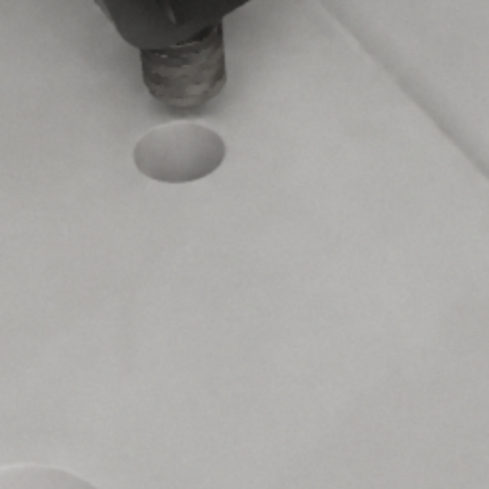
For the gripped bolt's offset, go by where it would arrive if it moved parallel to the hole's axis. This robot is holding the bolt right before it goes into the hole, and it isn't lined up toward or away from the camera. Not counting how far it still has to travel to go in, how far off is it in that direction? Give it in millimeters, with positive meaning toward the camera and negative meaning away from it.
-5.7 mm
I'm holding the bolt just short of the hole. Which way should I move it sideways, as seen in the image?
Left.
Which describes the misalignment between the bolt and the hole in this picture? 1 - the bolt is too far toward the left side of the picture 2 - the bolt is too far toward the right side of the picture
2
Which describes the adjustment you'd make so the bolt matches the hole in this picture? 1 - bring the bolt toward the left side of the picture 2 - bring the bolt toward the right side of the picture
1
